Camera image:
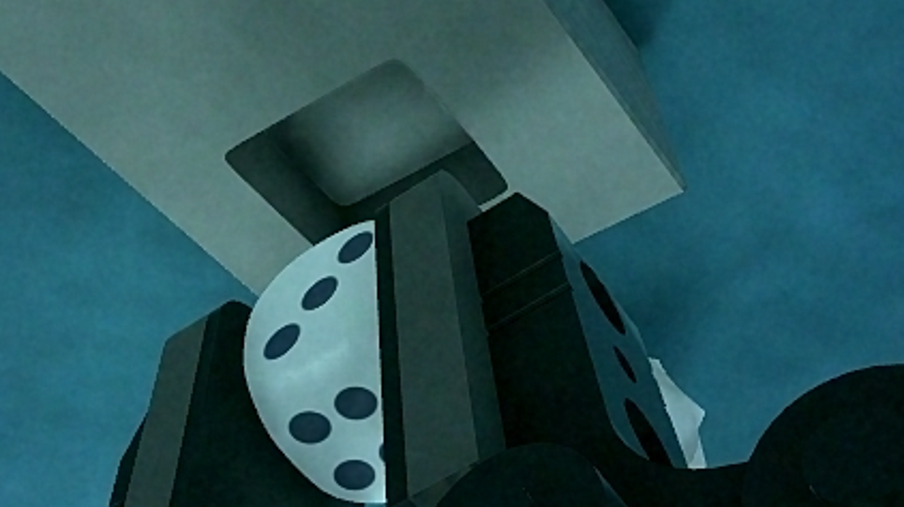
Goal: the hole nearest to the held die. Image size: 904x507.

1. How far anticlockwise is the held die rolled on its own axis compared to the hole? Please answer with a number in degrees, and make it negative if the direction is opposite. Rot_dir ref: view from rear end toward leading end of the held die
-0.6
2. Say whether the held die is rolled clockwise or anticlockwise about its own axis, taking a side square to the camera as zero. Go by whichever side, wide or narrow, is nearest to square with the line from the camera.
anticlockwise
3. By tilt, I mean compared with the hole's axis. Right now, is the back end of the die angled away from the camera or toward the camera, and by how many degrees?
Toward the camera, 12.1 degrees
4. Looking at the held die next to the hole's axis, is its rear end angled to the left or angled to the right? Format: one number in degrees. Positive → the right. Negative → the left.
0.6
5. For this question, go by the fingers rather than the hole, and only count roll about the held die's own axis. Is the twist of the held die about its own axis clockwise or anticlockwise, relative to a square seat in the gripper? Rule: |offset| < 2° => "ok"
ok
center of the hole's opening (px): (368, 172)
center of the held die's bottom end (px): (372, 298)
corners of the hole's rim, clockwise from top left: (217, 155), (398, 52), (515, 188), (342, 274)
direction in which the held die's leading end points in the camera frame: [-0.01, -0.44, 0.90]
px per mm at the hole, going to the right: 9.1
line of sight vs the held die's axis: 36.5°
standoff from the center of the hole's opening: 18.4 mm
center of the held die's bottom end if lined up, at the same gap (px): (375, 300)
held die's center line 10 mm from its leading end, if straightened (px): (376, 382)
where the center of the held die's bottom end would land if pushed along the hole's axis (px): (366, 170)
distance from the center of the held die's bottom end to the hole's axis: 0.4 mm
